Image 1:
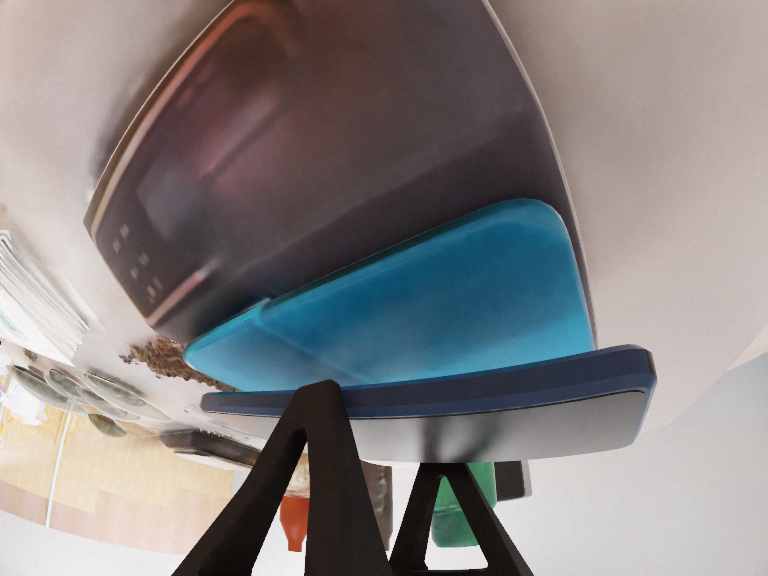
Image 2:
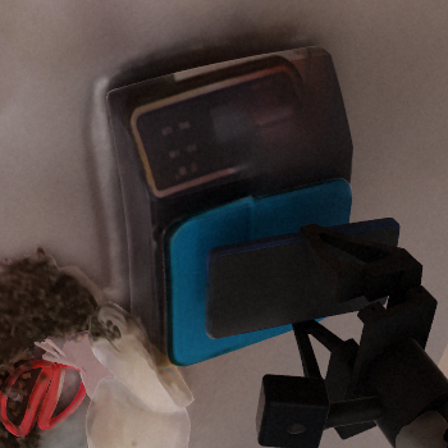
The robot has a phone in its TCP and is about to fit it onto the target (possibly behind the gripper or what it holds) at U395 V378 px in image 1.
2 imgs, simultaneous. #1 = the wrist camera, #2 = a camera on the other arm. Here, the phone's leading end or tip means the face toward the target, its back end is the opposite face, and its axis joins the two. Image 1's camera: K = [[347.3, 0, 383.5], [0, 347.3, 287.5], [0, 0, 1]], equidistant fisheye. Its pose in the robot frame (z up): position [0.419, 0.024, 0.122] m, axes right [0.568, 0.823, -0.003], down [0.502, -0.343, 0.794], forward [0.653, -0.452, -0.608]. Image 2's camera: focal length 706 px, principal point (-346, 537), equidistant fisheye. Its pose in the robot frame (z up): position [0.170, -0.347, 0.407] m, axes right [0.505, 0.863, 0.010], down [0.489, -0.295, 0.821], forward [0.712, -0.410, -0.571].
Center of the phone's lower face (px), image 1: (394, 422)
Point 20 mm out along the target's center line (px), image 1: (396, 418)
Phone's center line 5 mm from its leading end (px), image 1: (392, 435)
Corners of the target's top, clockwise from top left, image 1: (173, 360), (549, 185), (597, 372), (347, 431)
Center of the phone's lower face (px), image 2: (302, 273)
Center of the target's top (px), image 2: (263, 277)
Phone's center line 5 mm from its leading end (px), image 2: (305, 278)
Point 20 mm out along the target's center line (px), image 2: (278, 295)
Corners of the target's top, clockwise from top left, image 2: (166, 229), (356, 174), (333, 317), (167, 375)
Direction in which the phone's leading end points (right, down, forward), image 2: [0.13, -0.83, 0.55]
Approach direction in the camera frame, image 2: [-0.01, -0.82, 0.57]
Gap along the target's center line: 29 mm
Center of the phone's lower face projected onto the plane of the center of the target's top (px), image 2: (280, 248)
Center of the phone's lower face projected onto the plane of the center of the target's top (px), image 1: (393, 351)
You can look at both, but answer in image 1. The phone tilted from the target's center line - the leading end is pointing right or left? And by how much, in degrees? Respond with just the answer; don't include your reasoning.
8.2° right
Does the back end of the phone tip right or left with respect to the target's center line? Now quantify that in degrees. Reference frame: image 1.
8.2° left
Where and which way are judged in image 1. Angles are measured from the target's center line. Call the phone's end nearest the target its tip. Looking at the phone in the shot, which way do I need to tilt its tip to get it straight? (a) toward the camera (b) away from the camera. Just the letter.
b
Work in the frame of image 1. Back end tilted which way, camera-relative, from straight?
Away from the camera.
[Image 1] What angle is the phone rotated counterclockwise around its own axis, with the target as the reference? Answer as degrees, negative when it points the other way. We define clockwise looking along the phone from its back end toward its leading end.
-0.2
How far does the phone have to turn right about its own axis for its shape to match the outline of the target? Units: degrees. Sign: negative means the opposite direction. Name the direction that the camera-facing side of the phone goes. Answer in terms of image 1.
-0.2
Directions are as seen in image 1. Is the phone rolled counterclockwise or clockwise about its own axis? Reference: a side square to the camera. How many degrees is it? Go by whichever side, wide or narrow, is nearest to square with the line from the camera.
34.9° counterclockwise
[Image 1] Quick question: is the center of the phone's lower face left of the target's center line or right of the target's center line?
Left
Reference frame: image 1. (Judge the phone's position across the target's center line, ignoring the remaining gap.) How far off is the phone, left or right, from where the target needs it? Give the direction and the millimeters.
1 mm left
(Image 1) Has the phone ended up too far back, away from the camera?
No
